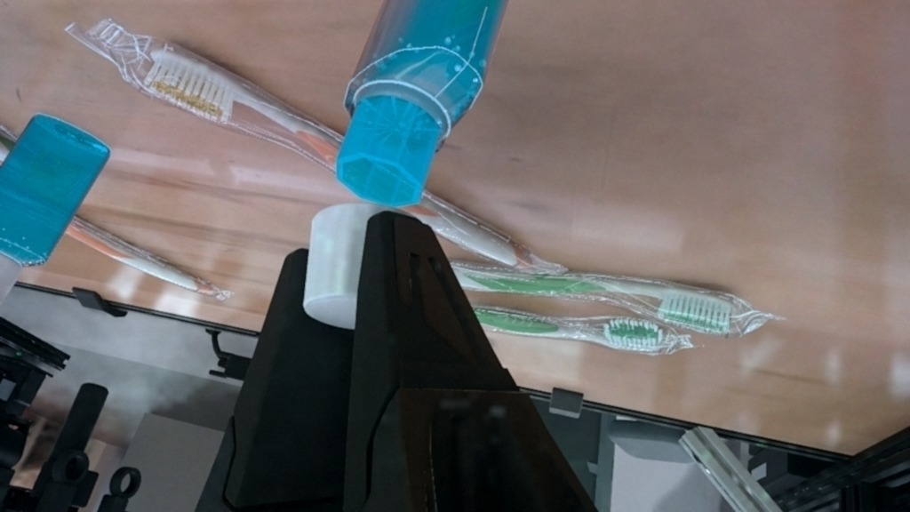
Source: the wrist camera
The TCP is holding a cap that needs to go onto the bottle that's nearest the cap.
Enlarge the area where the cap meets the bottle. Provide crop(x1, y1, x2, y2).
crop(280, 110, 450, 280)
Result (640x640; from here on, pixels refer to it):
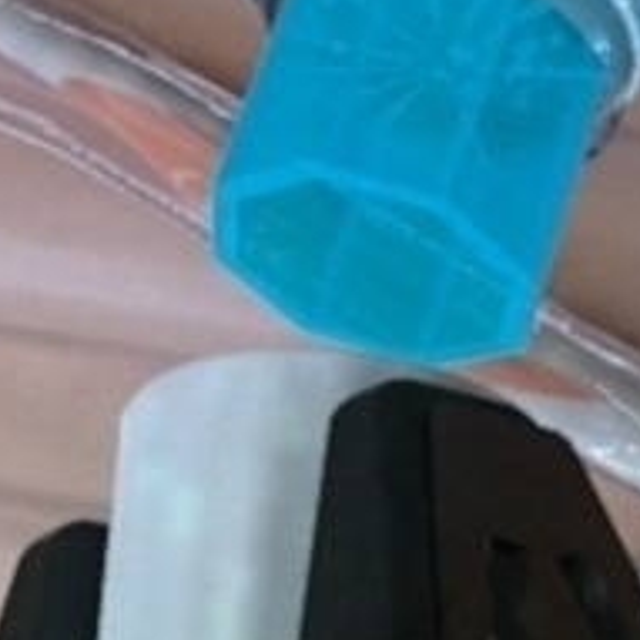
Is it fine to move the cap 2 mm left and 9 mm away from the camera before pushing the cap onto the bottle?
No. That move goes the wrong way. Tilt the cap's rear end 12 degrees left, pivoting on its leading end. Move the cap 2 mm left and 9 mm toward the camera. Then push it straight on.
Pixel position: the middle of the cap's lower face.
(342, 444)
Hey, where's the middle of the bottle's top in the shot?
(369, 269)
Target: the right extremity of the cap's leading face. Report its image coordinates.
(553, 476)
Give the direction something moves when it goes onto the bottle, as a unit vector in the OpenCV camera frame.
[0.24, -0.86, 0.44]
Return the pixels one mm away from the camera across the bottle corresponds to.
9.9
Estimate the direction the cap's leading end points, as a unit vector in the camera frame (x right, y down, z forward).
[0.04, -0.92, 0.38]
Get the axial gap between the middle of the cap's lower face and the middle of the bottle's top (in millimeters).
5 mm
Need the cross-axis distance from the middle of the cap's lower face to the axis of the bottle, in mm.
10 mm
